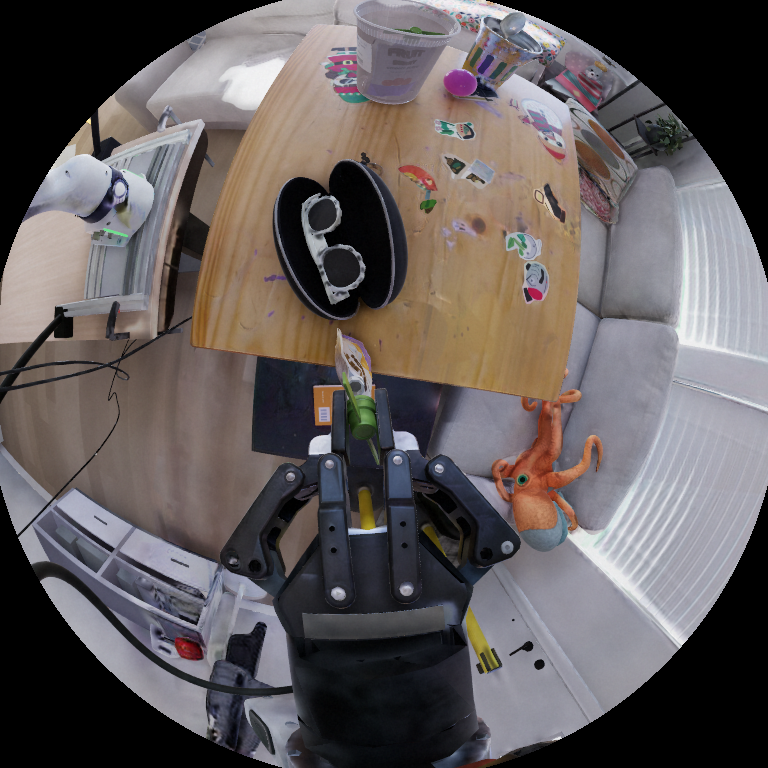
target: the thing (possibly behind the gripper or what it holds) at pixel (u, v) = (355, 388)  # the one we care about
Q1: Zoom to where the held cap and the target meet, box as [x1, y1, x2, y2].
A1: [310, 350, 410, 450]
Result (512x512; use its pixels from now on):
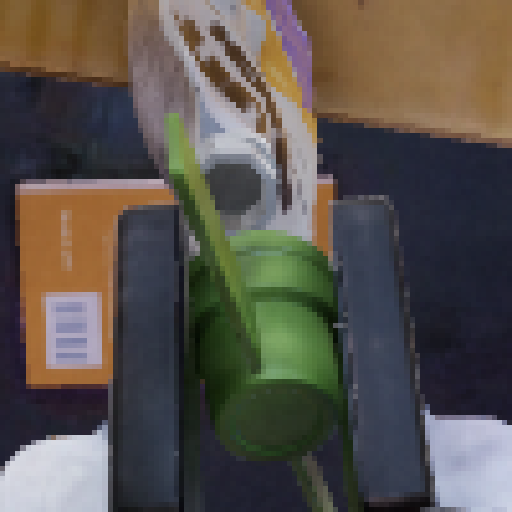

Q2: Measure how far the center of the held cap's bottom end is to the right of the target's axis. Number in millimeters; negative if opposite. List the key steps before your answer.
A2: Leading end at (256, 290), target at (231, 197)
Gap along the axis ≈ 26.6 mm
Pushed straight on, it lands at (242, 231)
Its miss has a component of 10.0 px to the right
Scale that way ≈ 7.76 px/mm
Offset = 10.0 / 7.76 = 1.3 mm
Answer: 1.3

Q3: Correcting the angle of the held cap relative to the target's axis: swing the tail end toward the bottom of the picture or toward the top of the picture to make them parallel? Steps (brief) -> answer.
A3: Leading end at (256, 290)
20 mm back along its center line: (279, 424)
If it were straight, that would be at (271, 350)
The difference has a component of 81.0 px toward the bottom of the picture
At about 9.44 px/mm, that's 81.0 / 9.44 = 8.6 mm
Its tail end leans asin(8.6 / 20) = 25° that way, so its leading end points toward the top of the picture
Answer: up

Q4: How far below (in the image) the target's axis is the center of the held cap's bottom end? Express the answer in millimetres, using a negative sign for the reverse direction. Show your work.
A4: Leading end at (256, 290), target at (231, 197)
Gap along the axis ≈ 26.6 mm
Pushed straight on, it lands at (242, 231)
Its miss has a component of 34.4 px toward the bottom of the picture
Scale that way ≈ 7.56 px/mm
Offset = 34.4 / 7.56 = 4.6 mm
Answer: 4.6
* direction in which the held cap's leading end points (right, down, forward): [-0.18, -0.61, 0.77]
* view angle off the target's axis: 13°
